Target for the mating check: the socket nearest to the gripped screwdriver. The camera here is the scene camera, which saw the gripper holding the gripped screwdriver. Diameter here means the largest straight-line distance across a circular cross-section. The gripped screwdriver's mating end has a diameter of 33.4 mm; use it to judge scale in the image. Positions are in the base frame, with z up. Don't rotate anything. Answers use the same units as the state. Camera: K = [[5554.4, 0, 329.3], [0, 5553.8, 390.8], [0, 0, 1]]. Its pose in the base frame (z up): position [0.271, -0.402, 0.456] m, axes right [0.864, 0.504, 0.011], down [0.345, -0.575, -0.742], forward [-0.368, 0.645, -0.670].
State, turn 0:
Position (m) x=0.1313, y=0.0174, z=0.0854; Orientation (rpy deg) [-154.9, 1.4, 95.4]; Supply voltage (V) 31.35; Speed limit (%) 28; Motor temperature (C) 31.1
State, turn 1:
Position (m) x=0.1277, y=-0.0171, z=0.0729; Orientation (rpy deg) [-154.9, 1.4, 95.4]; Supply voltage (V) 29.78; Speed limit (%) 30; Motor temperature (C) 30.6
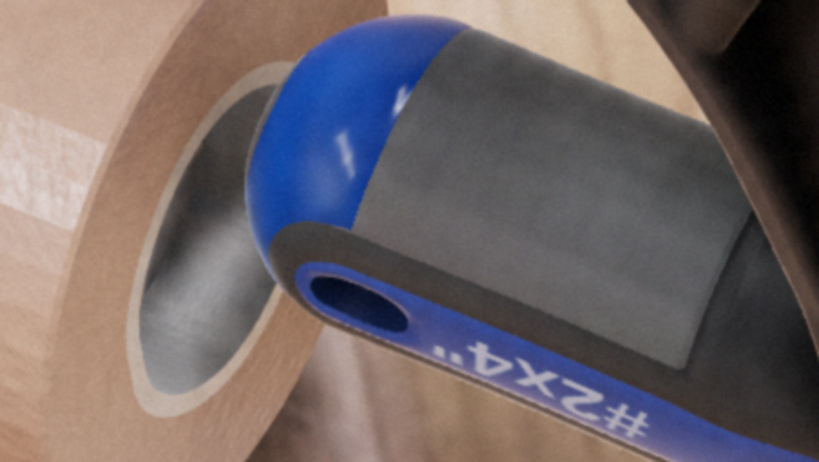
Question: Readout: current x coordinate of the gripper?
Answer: 0.1277
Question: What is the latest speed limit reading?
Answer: 30%
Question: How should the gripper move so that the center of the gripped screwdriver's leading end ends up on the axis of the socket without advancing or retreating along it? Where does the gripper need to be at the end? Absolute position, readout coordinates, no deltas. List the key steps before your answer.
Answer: Now at x=0.1277, y=-0.0171, z=0.0729
Move by x=0.0000, y=-0.0001, z=-0.0180
x: 0.1277 + 0.0000 = 0.1277
y: -0.0171 - 0.0001 = -0.0172
z: 0.0729 - 0.0180 = 0.0549
=> x=0.1277, y=-0.0172, z=0.0549
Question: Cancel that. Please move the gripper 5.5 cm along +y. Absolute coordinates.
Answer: x=0.1277, y=0.0379, z=0.0729
